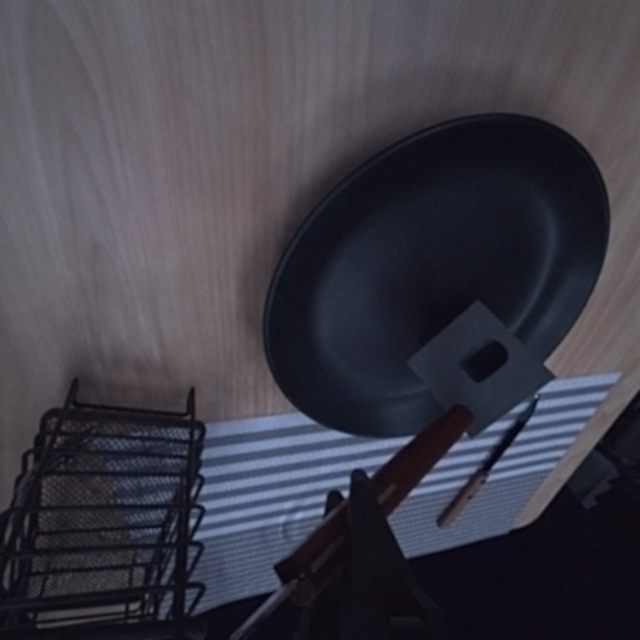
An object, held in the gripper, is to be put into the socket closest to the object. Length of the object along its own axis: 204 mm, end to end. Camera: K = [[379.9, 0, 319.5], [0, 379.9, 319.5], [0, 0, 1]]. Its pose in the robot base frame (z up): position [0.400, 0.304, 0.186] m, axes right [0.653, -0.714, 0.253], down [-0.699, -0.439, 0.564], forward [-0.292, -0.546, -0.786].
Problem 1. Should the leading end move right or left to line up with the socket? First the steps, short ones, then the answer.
Leading end at (457, 418), socket at (483, 359)
Gap along the axis ≈ 9.5 mm
Pushed straight in, it lands at (460, 415)
Its miss has a component of 25.5 px left
Scale that way ≈ 2.41 px/mm
Offset = 25.5 / 2.41 = 10.6 mm
Answer: Right
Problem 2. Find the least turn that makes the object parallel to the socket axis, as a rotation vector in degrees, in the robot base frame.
[-2, 11, -19]
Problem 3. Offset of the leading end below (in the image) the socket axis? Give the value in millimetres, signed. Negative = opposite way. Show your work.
Leading end at (457, 418), socket at (483, 359)
Gap along the axis ≈ 9.5 mm
Pushed straight in, it lands at (460, 415)
Its miss has a component of 56.8 px toward the bottom of the picture
Scale that way ≈ 2.28 px/mm
Offset = 56.8 / 2.28 = 24.9 mm
Answer: 24.9
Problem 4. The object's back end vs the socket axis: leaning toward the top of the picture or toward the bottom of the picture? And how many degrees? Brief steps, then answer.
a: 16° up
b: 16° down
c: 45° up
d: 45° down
Leading end at (457, 418)
50 mm back along its center line: (396, 478)
If it were straight, that would be at (431, 442)
The difference has a component of 44.3 px toward the bottom of the picture
At about 3.2 px/mm, that's 44.3 / 3.2 = 13.8 mm
Its back end leans asin(13.8 / 50) = 16° that way, so its leading end points toward the top of the picture
Answer: b
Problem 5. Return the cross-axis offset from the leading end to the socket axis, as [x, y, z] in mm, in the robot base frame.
[24.6, 6.0, -9.7]
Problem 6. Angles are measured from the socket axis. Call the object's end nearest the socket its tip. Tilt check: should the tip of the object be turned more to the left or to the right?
left
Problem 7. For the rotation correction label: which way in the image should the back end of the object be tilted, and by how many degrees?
Right, 15°
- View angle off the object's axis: 35°
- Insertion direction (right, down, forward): [0.48, 0.08, 0.88]
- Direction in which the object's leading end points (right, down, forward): [0.66, -0.21, 0.72]
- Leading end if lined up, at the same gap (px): (481, 359)
